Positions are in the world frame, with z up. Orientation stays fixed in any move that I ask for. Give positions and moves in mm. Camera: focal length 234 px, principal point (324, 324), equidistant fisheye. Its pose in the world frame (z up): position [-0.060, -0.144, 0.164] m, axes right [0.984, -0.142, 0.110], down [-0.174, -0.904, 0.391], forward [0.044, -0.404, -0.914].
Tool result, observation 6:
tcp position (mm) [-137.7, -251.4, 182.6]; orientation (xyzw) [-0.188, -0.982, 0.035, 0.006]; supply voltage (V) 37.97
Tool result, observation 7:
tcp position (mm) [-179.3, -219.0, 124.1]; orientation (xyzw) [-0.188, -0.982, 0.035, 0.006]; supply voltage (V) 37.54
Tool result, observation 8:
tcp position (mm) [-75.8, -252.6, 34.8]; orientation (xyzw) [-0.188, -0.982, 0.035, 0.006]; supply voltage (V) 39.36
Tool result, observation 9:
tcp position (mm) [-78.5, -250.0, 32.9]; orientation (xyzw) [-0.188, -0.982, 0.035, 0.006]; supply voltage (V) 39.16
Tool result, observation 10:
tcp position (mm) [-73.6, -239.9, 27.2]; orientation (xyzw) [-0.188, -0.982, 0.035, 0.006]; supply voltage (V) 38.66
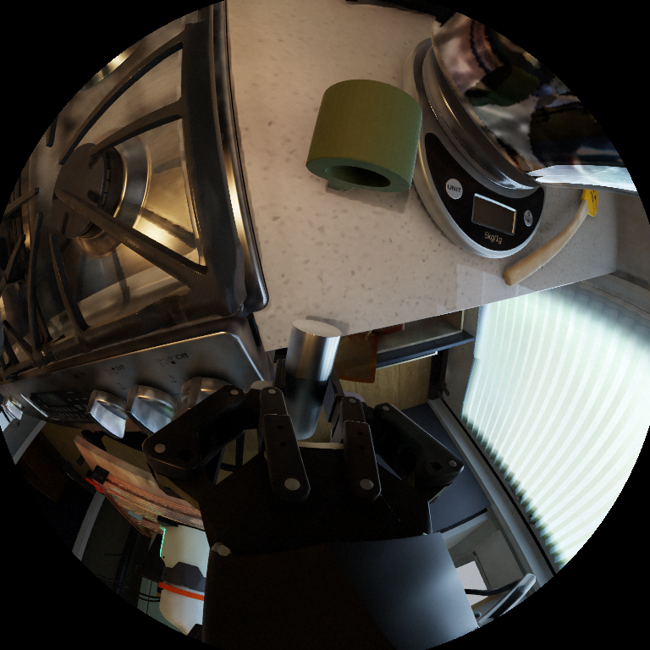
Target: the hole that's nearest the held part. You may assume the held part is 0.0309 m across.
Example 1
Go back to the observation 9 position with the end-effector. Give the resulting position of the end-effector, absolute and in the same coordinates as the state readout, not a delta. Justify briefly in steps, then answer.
Now at [-73.6, -239.9, 27.2]
Move by [-4.9, -10.1, 5.7]
x: -73.6 - 4.9 = -78.5
y: -239.9 - 10.1 = -250.0
z: 27.2 + 5.7 = 32.9
Answer: [-78.5, -250.0, 32.9]
